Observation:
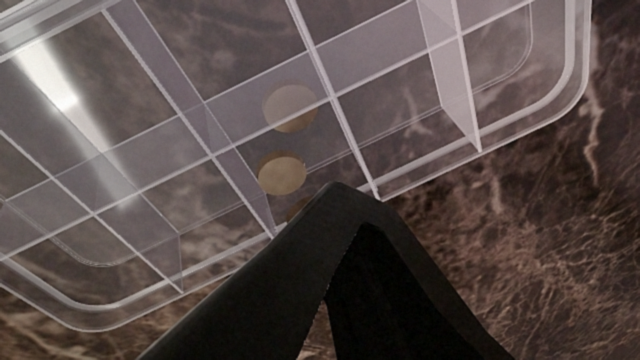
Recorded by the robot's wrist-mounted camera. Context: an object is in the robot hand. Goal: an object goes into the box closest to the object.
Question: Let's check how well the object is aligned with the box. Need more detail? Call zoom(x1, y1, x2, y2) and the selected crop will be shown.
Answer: zoom(160, 10, 440, 290)
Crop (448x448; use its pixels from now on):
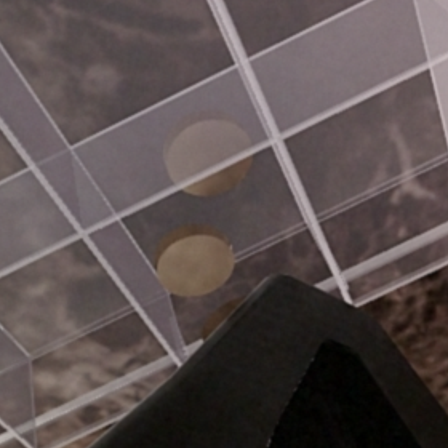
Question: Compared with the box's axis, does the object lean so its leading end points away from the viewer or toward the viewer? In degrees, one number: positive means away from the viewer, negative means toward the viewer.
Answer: -4.3
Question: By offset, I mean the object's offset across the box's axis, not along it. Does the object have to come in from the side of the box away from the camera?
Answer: Yes
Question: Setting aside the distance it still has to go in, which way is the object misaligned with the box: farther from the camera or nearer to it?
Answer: Farther
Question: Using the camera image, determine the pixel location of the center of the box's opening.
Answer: (230, 273)
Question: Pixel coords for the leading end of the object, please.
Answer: (244, 318)
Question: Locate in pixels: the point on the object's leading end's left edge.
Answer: (201, 333)
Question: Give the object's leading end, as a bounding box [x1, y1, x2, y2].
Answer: [200, 286, 287, 348]
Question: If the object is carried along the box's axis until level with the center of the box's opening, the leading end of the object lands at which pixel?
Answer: (239, 305)
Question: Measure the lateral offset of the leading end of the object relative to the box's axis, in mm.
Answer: 6 mm
